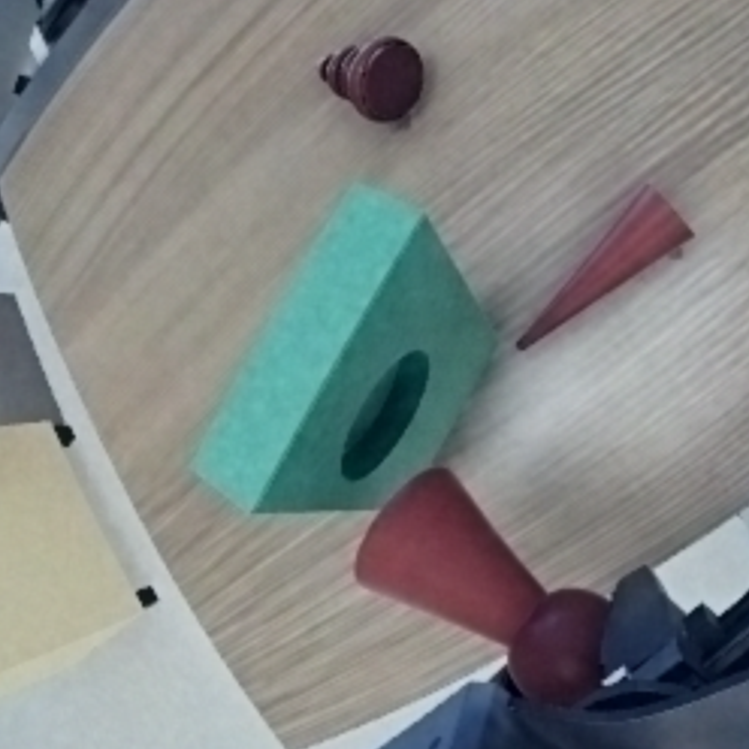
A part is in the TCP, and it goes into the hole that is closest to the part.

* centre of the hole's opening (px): (387, 417)
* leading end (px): (400, 524)
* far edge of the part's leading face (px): (422, 533)
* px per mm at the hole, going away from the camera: 1.3
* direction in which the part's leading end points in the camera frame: [-0.77, -0.48, 0.42]
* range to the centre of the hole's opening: 16.8 cm
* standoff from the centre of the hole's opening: 17.7 mm
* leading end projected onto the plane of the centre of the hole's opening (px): (347, 489)
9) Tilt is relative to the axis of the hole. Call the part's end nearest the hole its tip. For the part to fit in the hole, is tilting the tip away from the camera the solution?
No
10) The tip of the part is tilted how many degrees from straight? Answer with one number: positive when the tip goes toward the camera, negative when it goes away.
-7.2°
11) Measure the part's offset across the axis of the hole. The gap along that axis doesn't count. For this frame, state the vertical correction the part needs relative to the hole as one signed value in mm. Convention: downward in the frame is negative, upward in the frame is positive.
+22.2 mm
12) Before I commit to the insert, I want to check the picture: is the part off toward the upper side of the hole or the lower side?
It's off toward the lower side in the picture.
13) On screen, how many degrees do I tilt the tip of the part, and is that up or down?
3.7°, down
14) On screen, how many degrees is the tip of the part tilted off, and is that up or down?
3.7°, up
